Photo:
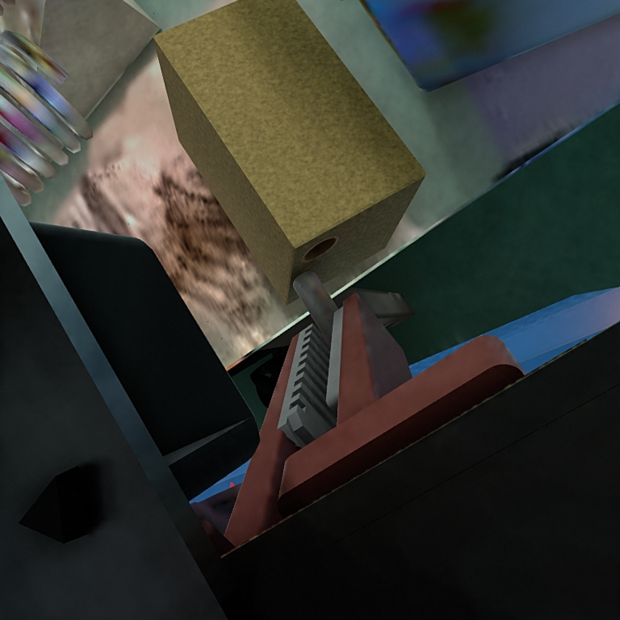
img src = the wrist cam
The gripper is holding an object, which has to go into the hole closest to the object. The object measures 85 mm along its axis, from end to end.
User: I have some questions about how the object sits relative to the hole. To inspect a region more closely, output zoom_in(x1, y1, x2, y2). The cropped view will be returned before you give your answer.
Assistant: zoom_in(230, 210, 370, 350)
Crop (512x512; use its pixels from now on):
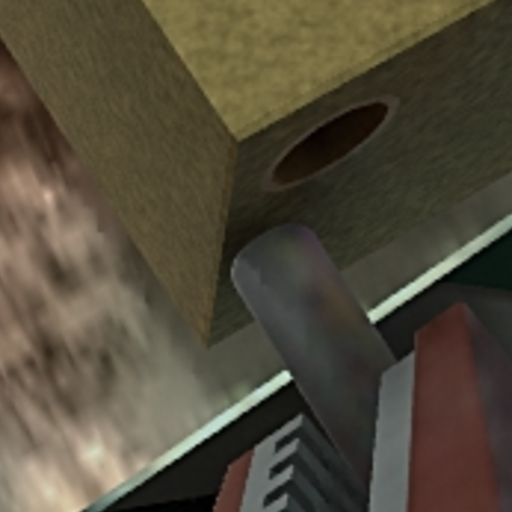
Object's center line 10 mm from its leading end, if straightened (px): [340, 359]
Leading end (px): [259, 238]
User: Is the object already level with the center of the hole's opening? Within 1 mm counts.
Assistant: Yes
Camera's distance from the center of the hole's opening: 12.5 cm
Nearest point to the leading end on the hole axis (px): [336, 152]
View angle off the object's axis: 75°
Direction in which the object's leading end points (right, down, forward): [-0.55, -0.81, 0.19]
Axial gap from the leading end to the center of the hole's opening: 0.7 mm
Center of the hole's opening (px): [330, 143]
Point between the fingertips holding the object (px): [431, 497]
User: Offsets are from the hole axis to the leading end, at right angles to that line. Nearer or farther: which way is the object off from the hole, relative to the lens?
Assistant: Farther
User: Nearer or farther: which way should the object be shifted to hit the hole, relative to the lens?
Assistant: Nearer
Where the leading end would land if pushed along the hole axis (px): [253, 230]
